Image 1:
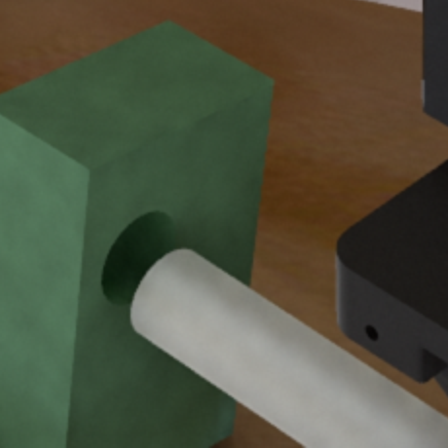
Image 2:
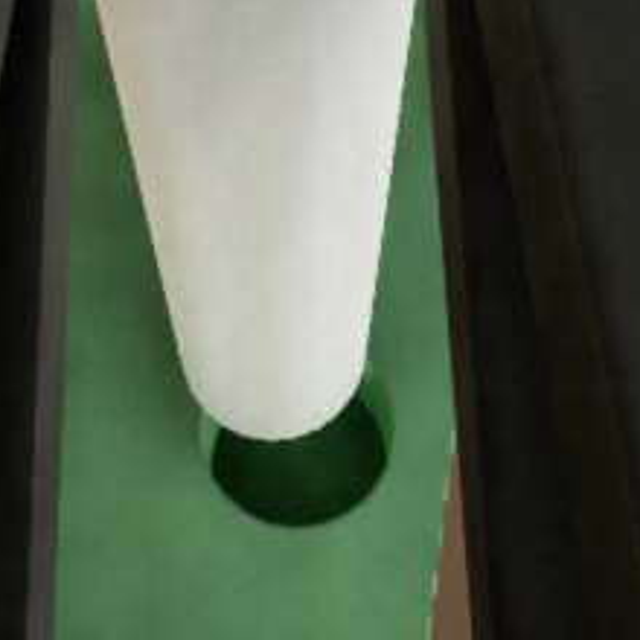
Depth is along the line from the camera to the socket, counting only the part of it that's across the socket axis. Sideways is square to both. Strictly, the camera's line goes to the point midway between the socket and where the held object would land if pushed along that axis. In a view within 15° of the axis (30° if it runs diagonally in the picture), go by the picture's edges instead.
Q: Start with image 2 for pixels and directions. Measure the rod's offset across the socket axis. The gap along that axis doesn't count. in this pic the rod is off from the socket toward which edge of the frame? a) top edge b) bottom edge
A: a
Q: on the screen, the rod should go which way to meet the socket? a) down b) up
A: a
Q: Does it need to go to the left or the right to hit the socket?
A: right
